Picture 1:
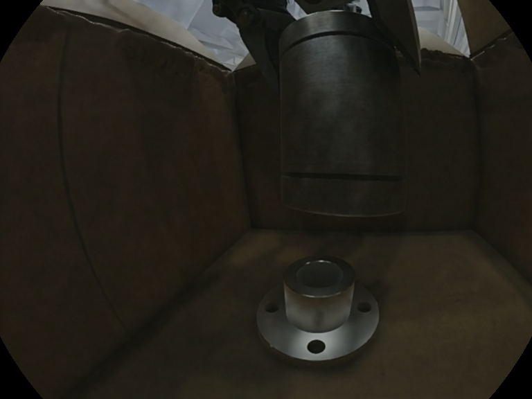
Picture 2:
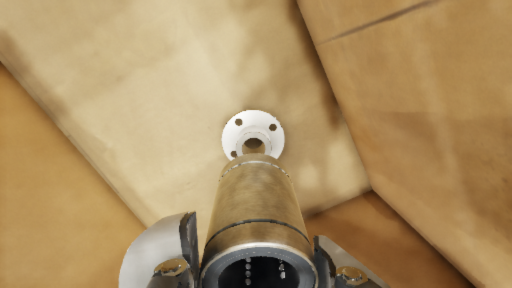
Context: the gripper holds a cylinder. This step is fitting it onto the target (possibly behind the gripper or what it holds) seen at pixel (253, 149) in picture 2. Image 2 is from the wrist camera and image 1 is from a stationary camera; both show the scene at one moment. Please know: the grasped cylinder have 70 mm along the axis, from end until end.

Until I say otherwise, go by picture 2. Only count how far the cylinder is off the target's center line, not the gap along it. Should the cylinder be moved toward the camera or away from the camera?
toward the camera
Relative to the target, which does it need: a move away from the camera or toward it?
toward
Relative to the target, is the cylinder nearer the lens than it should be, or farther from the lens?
Farther
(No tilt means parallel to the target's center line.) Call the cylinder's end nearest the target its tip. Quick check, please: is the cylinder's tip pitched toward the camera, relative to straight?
Yes
